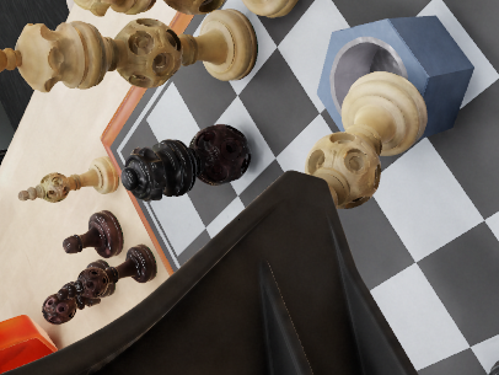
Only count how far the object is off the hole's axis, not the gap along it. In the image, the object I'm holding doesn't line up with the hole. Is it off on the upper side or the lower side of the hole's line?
lower
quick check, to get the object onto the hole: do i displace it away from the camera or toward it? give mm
away from the camera, 10.5 mm
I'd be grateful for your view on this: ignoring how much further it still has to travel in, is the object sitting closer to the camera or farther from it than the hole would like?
closer
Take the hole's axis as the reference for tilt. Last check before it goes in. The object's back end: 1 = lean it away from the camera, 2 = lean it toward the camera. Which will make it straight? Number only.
1
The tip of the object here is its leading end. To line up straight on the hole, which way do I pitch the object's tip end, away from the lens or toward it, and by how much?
Toward the lens, 11°
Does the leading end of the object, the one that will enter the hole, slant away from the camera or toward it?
away
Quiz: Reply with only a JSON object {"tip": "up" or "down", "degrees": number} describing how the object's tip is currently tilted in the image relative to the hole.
{"tip": "up", "degrees": 17}
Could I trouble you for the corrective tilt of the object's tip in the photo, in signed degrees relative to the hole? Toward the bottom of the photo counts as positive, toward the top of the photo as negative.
+17°
